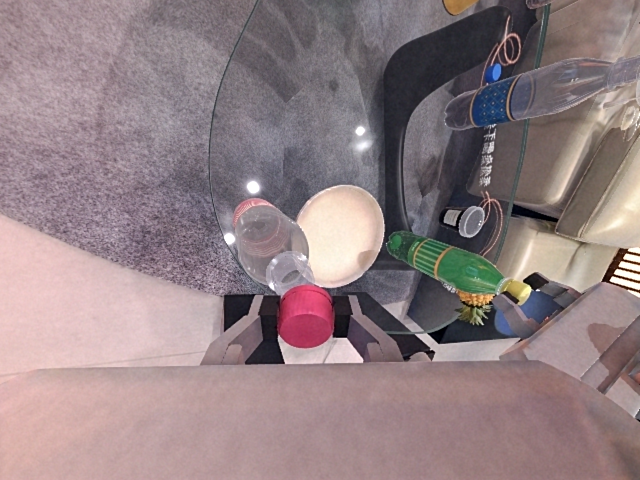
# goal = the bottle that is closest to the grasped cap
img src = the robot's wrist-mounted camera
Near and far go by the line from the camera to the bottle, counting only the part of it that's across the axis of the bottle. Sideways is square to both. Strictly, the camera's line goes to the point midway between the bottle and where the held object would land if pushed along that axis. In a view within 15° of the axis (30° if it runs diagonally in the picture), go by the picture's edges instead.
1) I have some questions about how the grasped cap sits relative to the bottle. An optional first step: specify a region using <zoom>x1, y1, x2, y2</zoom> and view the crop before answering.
<zoom>240, 220, 360, 340</zoom>
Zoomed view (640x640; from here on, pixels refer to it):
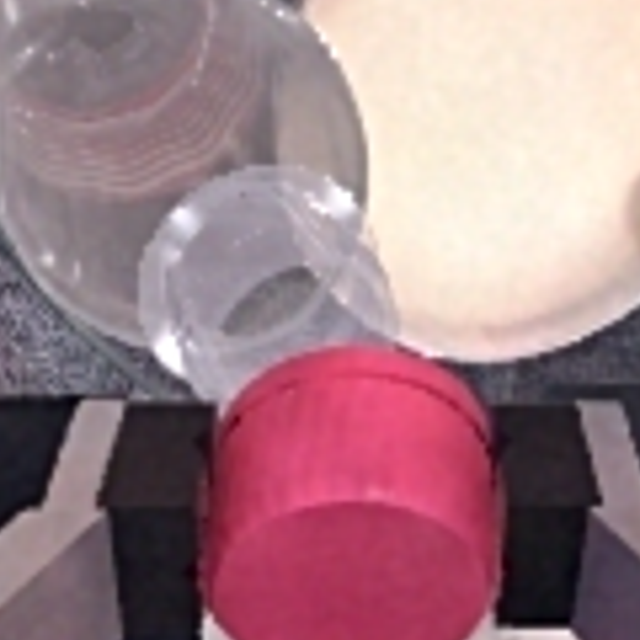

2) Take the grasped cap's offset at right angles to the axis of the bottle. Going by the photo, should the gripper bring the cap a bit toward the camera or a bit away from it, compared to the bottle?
A bit toward the camera, 8.2 mm.

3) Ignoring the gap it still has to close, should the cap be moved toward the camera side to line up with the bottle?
Yes

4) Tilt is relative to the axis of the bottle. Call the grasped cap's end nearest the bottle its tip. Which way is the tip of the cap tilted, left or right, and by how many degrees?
Right, 23 degrees

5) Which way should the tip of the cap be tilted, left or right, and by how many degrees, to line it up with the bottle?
Left, 23 degrees

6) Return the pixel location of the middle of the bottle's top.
(302, 346)

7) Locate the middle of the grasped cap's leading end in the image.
(354, 451)

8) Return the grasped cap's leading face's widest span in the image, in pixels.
272

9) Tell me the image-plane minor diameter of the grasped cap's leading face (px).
198

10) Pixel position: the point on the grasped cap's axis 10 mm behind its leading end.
(352, 522)

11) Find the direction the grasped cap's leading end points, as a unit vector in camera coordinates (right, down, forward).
[-0.05, -0.47, 0.88]

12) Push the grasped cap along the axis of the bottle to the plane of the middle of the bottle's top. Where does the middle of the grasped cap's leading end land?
(322, 398)
